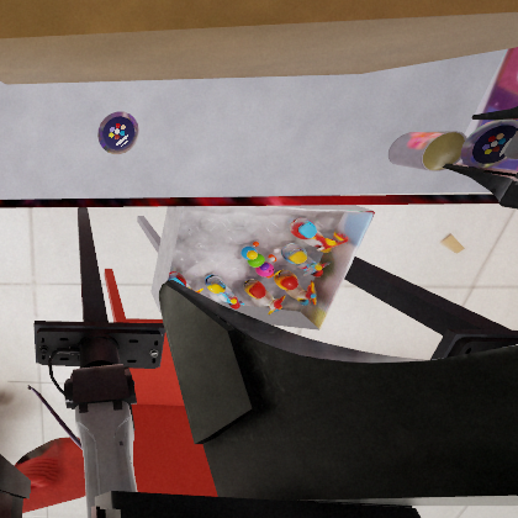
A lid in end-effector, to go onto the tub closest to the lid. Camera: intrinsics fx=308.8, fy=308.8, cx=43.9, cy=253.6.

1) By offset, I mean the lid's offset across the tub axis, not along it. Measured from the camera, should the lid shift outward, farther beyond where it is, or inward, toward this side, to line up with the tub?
Inward

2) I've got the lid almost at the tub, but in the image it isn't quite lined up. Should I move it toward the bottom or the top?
bottom
